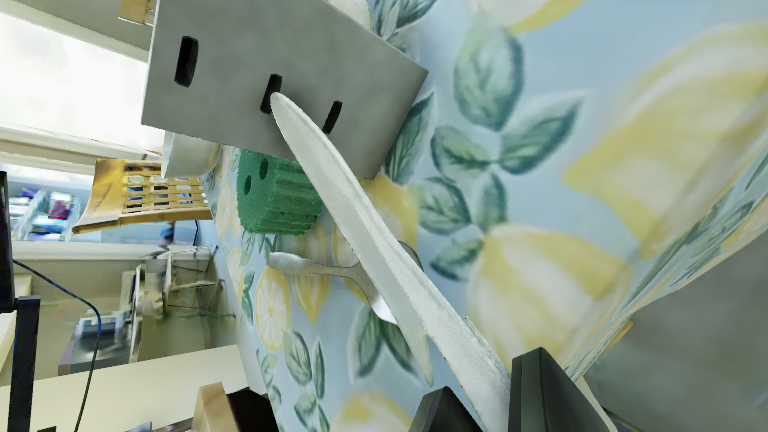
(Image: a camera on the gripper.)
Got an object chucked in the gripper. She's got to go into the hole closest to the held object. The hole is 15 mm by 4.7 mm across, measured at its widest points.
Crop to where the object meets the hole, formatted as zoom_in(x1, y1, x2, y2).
zoom_in(220, 40, 360, 180)
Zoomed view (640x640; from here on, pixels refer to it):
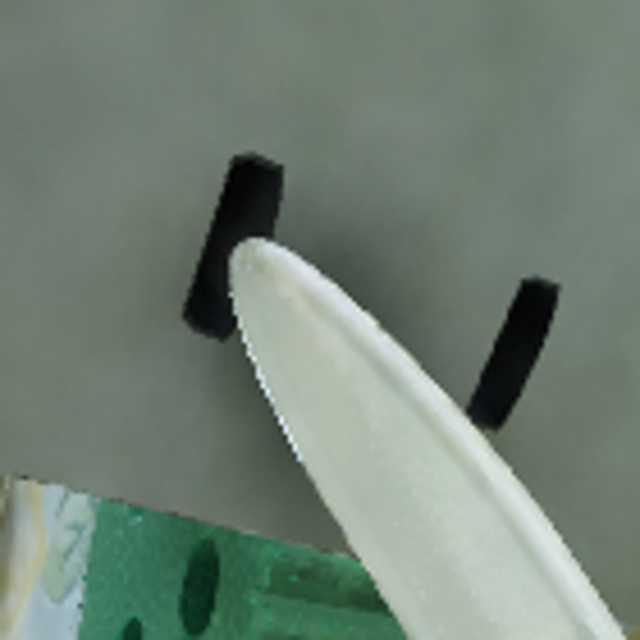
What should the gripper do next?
Swing the object's back end 6.9° left and 17.4° up in the image, pivoting on its leading end. Roll it 7.5° counterclockwise, as seen from its back end. Move the object 1.5 mm down in the image. Then push it straight in.
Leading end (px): (239, 249)
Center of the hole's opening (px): (235, 249)
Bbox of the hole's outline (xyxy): [187, 160, 280, 332]
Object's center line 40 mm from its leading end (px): (471, 577)
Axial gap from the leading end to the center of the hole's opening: 4.4 mm
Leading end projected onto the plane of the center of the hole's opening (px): (226, 232)
